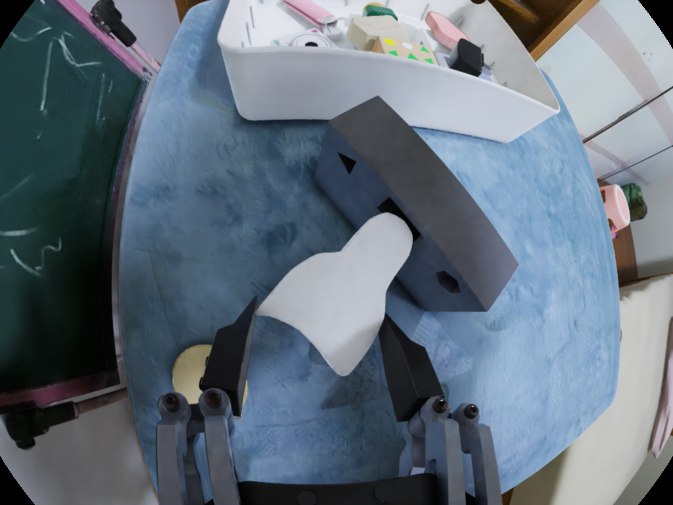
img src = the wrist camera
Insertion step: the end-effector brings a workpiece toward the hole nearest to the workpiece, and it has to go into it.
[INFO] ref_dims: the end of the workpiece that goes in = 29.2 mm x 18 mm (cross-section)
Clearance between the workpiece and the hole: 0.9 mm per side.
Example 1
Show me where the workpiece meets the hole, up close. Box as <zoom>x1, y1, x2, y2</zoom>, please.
<zoom>210, 150, 480, 420</zoom>
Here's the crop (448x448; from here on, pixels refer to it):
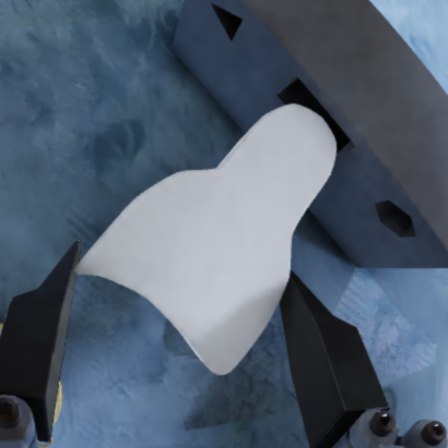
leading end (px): (310, 123)
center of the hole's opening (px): (314, 119)
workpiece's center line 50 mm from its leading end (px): (220, 234)
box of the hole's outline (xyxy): [276, 74, 356, 159]
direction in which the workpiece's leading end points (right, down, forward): [0.63, -0.72, 0.30]
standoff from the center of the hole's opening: 2.5 mm
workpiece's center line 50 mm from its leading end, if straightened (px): (202, 218)
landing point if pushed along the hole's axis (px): (315, 119)
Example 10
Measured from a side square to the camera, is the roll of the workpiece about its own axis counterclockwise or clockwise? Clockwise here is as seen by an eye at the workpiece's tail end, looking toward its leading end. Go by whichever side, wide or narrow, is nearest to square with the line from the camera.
clockwise
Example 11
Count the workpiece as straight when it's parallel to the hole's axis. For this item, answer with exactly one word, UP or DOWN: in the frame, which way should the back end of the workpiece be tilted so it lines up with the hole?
UP
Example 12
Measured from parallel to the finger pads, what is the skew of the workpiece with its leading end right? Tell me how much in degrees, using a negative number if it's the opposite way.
34
